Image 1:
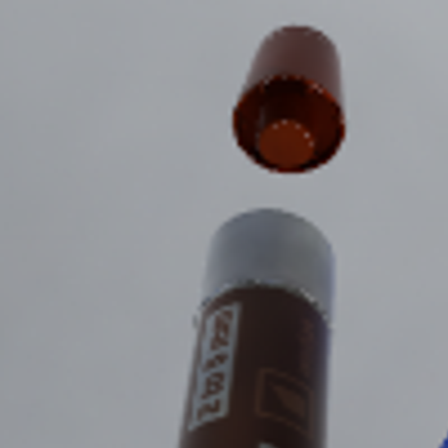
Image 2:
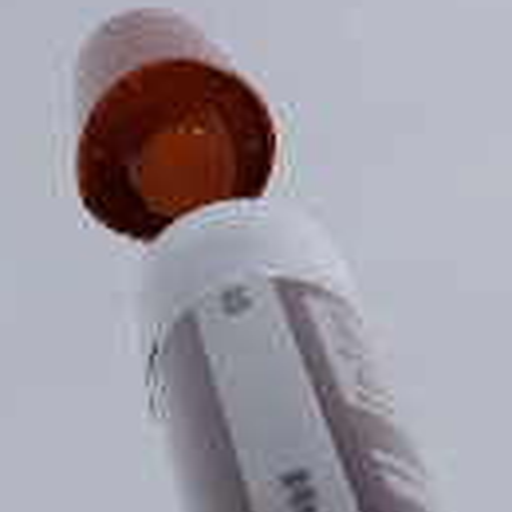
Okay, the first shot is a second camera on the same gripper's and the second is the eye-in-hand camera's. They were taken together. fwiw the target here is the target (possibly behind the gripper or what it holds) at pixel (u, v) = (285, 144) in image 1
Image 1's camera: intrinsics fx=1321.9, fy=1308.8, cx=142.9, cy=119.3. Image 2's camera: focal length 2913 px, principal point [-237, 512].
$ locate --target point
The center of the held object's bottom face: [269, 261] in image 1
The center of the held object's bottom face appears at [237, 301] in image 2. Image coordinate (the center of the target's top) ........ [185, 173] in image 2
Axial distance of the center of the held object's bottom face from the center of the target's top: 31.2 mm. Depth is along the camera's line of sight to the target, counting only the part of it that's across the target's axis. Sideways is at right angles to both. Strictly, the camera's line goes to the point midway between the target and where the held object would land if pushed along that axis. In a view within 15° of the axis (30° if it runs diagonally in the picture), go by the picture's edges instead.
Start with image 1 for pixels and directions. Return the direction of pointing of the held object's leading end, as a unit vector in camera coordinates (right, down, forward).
[0.14, -0.49, 0.86]
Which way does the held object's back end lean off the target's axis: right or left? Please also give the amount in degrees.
1° right
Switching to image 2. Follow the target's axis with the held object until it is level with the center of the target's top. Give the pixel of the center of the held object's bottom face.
[184, 173]
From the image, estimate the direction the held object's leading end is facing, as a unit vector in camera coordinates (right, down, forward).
[0.02, -0.43, 0.90]
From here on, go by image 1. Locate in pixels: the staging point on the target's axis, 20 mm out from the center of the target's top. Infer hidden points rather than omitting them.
[275, 216]
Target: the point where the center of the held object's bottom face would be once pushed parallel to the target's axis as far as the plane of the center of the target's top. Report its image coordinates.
[286, 144]
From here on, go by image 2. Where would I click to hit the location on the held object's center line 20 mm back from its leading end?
[270, 397]
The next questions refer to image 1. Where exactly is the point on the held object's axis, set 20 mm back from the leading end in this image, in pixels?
[260, 353]
